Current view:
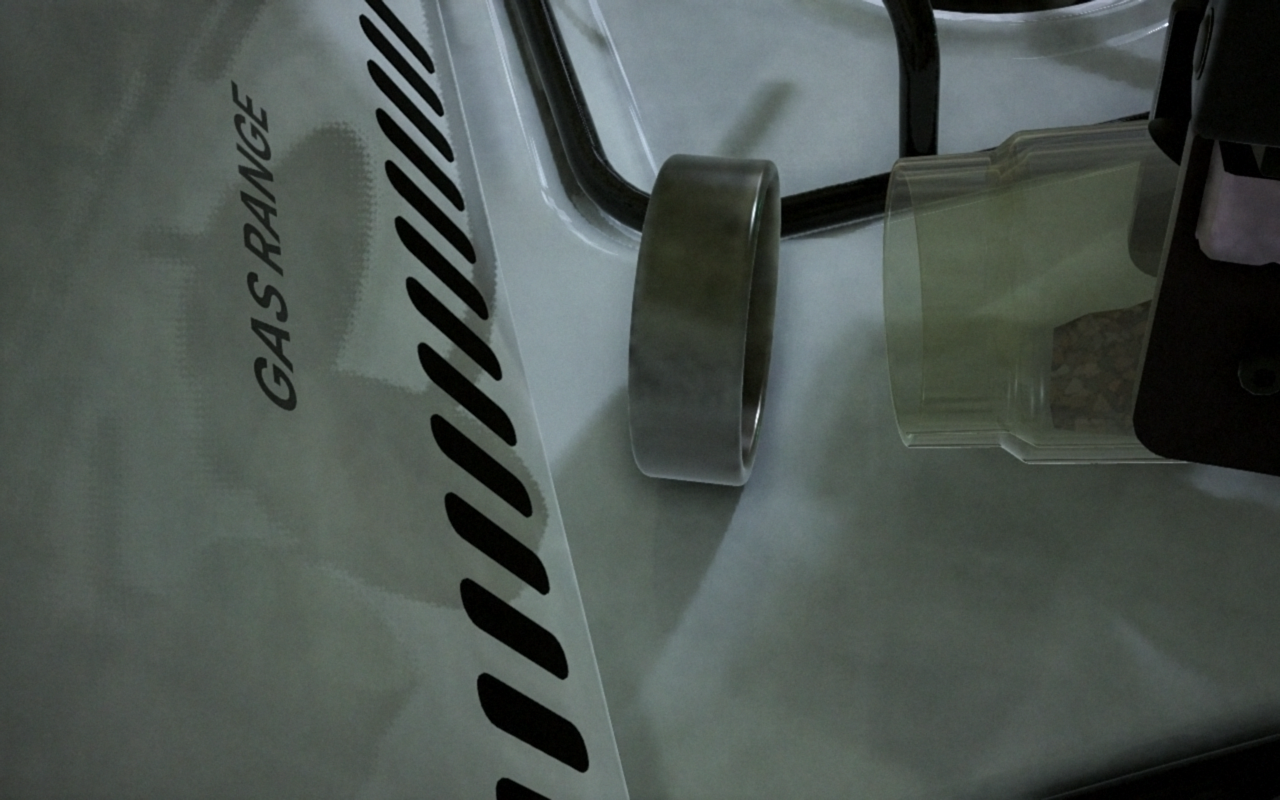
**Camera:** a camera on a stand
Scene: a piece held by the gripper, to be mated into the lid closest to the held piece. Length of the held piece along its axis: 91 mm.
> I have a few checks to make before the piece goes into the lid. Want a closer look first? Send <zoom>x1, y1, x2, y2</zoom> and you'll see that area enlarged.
<zoom>580, 0, 1280, 700</zoom>
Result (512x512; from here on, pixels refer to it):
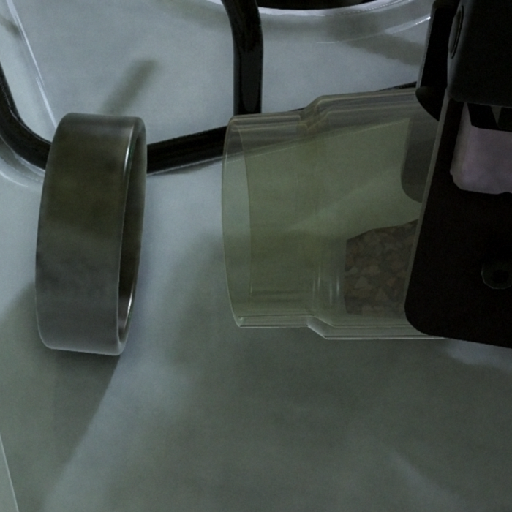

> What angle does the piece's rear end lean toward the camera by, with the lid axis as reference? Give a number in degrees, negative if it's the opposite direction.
8.4

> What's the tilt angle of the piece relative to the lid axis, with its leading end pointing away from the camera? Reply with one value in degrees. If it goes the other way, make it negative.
8.4

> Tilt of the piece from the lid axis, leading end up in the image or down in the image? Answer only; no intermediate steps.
Down

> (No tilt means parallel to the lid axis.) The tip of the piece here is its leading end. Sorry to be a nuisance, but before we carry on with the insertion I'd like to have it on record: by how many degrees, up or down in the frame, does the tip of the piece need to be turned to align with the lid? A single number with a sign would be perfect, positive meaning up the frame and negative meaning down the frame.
+7.4°

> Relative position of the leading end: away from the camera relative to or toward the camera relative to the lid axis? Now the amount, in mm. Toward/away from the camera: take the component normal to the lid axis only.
0 mm

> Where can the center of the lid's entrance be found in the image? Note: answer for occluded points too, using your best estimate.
(132, 237)

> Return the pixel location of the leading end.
(237, 222)

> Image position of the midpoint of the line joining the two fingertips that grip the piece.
(460, 266)

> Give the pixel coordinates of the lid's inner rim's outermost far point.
(141, 237)

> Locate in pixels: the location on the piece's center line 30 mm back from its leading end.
(414, 213)

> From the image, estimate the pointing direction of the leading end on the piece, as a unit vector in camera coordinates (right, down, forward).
[-0.95, 0.03, 0.32]

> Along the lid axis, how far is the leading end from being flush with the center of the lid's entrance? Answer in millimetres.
18 mm

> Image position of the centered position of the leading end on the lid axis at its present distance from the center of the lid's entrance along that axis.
(234, 246)

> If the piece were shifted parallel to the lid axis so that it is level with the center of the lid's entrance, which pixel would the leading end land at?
(135, 214)
